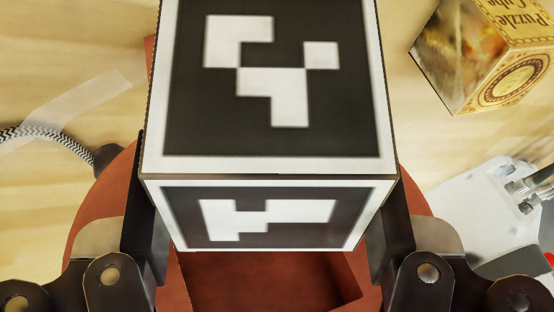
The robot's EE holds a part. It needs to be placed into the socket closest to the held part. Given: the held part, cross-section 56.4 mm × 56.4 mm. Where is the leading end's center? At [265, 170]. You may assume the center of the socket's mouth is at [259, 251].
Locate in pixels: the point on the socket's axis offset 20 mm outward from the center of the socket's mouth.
[261, 230]
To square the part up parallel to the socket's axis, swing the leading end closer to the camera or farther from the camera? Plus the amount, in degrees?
Closer, 5 degrees
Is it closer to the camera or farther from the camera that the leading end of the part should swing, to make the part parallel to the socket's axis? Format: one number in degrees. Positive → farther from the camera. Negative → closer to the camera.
-5
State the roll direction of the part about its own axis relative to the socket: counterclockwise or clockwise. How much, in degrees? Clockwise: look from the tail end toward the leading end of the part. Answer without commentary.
Clockwise, 21 degrees
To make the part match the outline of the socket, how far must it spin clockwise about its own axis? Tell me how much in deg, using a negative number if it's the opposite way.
-21
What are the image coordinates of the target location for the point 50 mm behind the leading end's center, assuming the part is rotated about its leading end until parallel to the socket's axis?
[273, 73]
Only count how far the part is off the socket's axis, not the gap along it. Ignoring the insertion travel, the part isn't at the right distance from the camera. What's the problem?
It's too far from the camera.
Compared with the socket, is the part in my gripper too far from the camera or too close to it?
It's too far from the camera.
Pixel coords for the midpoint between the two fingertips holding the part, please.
[267, 140]
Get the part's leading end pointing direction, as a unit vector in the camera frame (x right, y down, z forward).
[-0.04, 0.45, 0.89]
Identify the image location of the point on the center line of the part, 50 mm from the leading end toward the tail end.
[269, 85]
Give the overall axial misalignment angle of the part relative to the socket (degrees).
5 degrees
